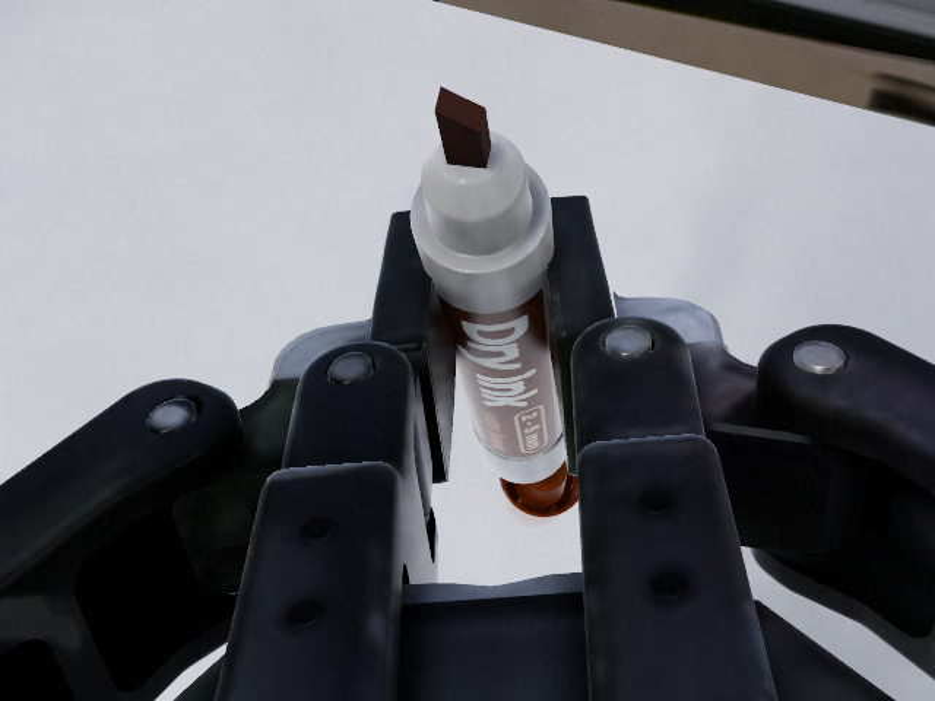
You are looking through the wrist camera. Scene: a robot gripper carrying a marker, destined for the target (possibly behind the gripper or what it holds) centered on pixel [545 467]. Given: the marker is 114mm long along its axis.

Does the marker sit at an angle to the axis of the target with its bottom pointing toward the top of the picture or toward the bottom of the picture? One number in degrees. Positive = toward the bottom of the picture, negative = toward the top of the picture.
3
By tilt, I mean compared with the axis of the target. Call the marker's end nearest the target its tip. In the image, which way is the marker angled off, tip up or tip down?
Tip down
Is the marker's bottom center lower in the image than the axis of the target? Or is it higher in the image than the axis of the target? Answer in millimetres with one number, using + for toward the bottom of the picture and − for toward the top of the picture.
-5.0
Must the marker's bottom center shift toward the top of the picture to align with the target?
No
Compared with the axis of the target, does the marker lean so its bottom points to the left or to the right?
Right
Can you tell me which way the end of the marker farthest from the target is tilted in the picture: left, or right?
Left
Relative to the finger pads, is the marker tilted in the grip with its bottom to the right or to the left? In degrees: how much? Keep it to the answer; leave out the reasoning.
1° right
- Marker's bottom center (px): (524, 440)
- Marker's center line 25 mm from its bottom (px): (516, 398)
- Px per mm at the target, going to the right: 5.0
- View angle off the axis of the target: 13°
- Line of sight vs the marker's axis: 18°
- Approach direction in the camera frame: [-0.01, 0.32, 0.95]
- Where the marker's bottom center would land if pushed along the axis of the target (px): (524, 442)
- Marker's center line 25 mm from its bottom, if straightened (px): (532, 406)
